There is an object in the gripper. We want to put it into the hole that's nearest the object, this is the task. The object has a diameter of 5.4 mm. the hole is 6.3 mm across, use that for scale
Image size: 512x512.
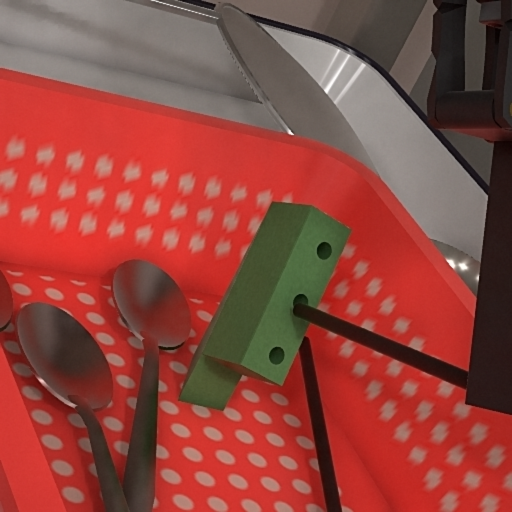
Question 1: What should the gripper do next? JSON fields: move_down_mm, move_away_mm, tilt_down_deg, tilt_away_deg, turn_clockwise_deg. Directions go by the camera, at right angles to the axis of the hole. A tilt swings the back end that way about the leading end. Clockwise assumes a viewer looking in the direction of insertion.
{"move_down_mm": -2.5, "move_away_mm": 1.9, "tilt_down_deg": -6, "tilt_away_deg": -1, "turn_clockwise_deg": 0}
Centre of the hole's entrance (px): (300, 302)
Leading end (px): (299, 309)
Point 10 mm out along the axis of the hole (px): (316, 306)
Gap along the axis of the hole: 2.8 mm
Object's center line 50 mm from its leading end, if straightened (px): (382, 327)
